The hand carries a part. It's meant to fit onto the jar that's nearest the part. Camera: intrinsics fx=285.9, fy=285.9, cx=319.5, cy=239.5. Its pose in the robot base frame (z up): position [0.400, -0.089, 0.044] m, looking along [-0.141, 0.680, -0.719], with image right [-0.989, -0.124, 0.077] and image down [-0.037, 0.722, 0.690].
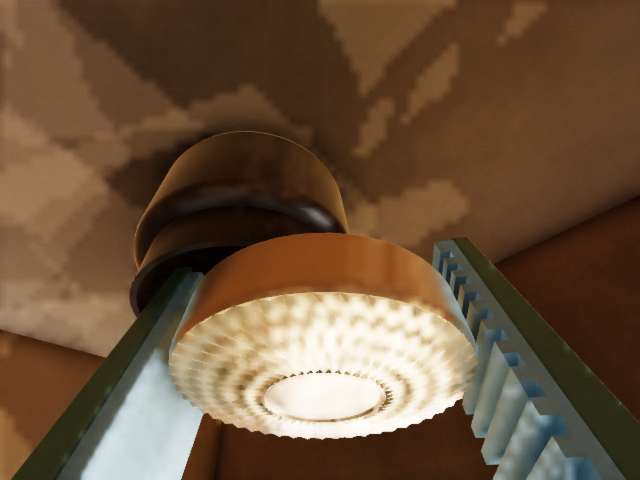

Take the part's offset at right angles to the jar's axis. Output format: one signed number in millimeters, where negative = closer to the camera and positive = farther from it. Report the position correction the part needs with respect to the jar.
2
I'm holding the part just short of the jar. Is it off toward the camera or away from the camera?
It's off toward the camera.
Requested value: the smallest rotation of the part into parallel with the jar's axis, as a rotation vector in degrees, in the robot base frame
[-4, -5, 0]
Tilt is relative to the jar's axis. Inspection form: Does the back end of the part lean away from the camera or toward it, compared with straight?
The back end leans 4° toward the camera.
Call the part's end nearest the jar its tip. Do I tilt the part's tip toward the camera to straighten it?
Yes.
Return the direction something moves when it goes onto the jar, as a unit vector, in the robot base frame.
[0.00, 0.00, -1.00]
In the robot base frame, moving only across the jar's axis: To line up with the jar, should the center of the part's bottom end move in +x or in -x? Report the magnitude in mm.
+x, 17 mm
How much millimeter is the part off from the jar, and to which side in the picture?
17 mm to the right
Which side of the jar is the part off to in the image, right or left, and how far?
Right, 17 mm
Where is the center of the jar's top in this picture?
(244, 314)
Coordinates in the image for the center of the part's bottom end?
(322, 332)
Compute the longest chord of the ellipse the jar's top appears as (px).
216 px
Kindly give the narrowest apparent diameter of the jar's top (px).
117 px
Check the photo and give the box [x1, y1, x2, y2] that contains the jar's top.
[129, 241, 345, 358]
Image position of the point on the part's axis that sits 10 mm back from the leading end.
(323, 379)
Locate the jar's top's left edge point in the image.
(134, 315)
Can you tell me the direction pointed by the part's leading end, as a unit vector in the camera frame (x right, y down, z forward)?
[0.00, -0.63, 0.77]
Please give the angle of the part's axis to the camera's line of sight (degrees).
57°
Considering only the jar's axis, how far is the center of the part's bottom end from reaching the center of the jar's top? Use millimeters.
6 mm
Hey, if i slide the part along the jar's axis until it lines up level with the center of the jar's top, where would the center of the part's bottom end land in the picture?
(320, 308)
